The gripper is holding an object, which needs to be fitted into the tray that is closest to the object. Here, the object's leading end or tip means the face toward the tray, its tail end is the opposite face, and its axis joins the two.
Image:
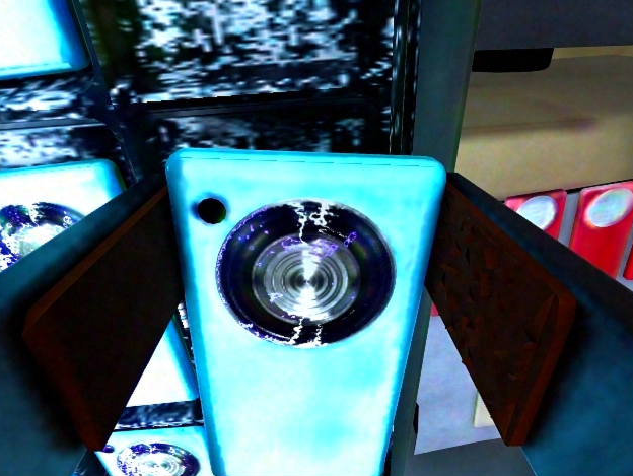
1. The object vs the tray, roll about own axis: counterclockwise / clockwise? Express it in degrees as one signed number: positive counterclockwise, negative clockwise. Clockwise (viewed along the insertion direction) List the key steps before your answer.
Across its leading end, its midline runs from [198, 343] to [403, 346]
Matched to the tray, that would run from [200, 351] to [404, 338]
So it's rolled about 6° clockwise
Final answer: -6

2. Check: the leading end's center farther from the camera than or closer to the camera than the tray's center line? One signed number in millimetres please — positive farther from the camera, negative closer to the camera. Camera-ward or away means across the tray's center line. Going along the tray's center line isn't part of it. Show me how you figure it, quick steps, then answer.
Leading end at [301, 345], tray at [280, 296]
Gap along the axis ≈ 28.2 mm
Pushed straight in, it lands at [301, 283]
Its miss has a component of 14.1 px closer to the camera
Scale that way ≈ 2.36 px/mm
Offset = 14.1 / 2.36 = 6.0 mm
Final answer: -6.0

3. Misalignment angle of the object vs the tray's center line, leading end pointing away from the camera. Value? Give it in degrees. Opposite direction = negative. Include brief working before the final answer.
If it were straight, the object would be seen about 45° from end-on
It's seen about 44° from end-on
Its tail end leans 45 - 44 = 1° closer to the camera, so its leading end points farther from the camera
Final answer: 1

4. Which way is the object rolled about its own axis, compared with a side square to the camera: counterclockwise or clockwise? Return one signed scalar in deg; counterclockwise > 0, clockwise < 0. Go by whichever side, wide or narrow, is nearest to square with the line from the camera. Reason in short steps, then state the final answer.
Across its leading end, its midline runs from [198, 343] to [403, 346]
Square to the camera, that would run from [198, 344] to [403, 345]
So it's rolled about 1° clockwise
Final answer: -1

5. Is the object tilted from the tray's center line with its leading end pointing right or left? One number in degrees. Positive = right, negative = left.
1

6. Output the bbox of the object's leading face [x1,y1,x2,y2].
[170, 145, 442, 462]

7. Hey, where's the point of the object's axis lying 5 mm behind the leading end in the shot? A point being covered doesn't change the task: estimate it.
[301, 358]

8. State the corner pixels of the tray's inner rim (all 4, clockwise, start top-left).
[120, 113], [385, 93], [376, 407], [216, 418]

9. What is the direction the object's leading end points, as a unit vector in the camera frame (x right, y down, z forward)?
[-0.02, -0.48, 0.88]
